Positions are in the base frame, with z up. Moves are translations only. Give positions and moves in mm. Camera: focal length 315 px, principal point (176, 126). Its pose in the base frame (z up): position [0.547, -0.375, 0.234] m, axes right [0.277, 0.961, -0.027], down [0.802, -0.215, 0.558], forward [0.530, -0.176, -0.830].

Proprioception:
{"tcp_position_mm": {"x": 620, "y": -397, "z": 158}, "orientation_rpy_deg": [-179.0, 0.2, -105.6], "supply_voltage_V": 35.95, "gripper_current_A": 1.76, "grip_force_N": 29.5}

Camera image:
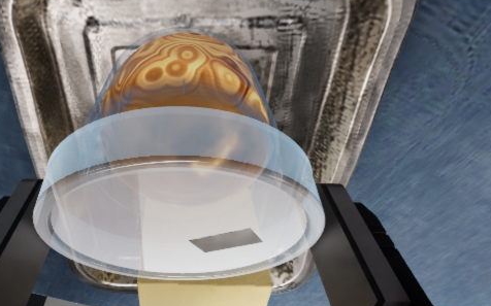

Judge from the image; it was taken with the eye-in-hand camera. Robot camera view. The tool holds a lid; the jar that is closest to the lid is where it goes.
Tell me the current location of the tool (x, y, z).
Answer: {"x": 620, "y": -397, "z": 158}
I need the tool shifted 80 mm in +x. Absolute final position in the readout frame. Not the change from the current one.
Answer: {"x": 700, "y": -397, "z": 158}
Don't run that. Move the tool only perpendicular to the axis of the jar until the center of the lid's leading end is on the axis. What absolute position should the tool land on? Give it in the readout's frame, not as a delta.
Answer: {"x": 629, "y": -399, "z": 158}
